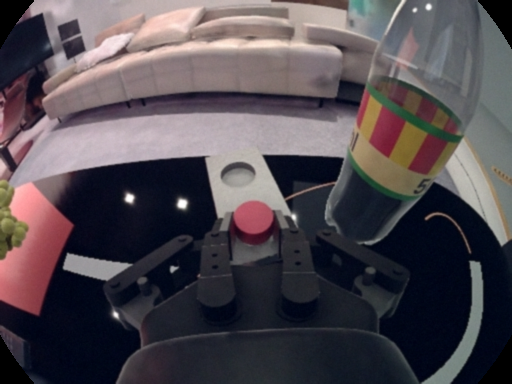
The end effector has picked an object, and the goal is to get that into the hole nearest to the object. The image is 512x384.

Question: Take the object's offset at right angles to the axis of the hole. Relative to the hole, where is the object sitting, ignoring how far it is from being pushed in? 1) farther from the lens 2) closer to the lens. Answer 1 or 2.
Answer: 2

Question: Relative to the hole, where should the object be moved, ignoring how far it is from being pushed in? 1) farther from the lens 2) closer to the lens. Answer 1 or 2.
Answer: 1

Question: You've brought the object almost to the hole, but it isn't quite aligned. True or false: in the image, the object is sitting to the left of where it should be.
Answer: True

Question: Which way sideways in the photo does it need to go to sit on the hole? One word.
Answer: right
